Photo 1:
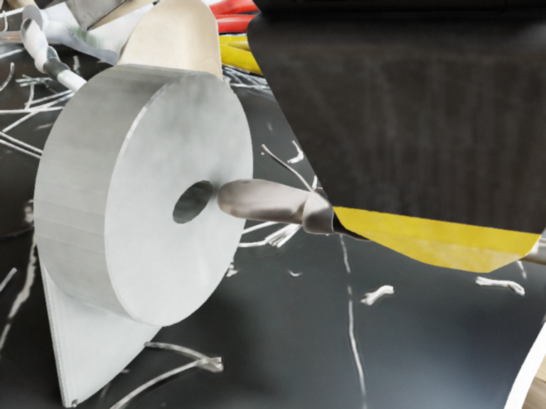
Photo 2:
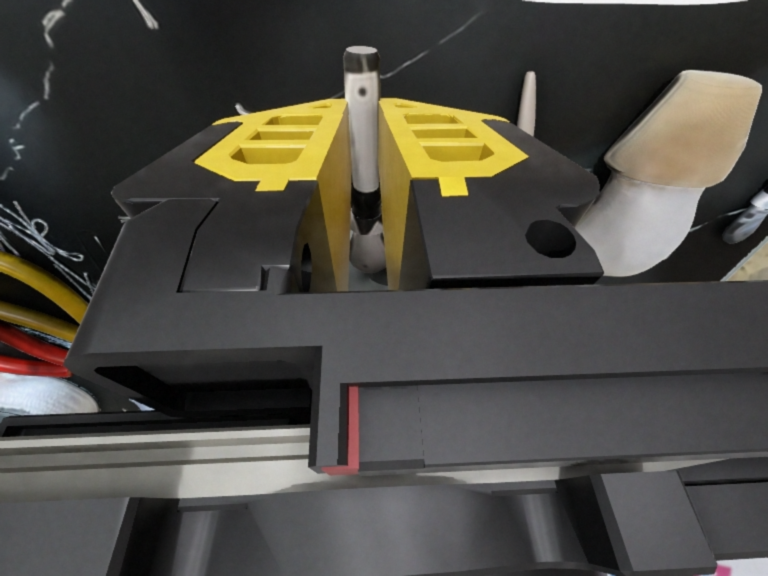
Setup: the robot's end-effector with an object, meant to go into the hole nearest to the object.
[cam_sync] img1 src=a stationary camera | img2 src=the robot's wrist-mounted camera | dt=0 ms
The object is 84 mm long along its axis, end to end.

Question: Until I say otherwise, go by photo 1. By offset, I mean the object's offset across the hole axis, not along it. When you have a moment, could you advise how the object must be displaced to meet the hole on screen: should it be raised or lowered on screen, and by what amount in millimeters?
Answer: Lowered, 3.8 mm

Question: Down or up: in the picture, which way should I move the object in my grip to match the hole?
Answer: down

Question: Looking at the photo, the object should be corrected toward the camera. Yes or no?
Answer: Yes
